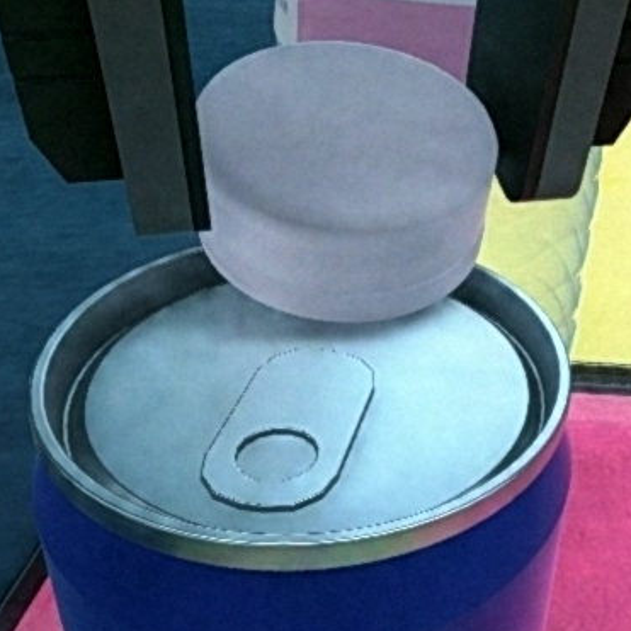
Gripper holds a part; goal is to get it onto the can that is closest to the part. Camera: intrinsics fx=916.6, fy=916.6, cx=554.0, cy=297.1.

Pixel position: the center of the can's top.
(319, 371)
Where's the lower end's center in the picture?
(345, 221)
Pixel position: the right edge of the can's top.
(529, 366)
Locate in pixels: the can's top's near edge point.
(316, 531)
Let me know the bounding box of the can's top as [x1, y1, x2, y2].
[81, 264, 532, 530]
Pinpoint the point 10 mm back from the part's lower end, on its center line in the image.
(349, 154)
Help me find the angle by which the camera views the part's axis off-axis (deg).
48 degrees
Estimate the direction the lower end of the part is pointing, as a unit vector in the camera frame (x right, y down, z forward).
[-0.21, 0.69, 0.70]
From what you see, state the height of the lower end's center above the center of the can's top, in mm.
6 mm
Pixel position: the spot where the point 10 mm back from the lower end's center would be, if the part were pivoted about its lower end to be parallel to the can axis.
(345, 142)
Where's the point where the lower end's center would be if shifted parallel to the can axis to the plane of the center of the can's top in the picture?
(345, 262)
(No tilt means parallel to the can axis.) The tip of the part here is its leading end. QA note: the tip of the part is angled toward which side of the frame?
Left
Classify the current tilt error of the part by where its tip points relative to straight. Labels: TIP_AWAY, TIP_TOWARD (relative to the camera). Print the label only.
TIP_AWAY
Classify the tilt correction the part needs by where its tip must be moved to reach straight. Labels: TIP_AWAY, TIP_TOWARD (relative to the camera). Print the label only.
TIP_TOWARD
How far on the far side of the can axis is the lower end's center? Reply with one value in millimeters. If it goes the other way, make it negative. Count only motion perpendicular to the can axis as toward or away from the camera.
22
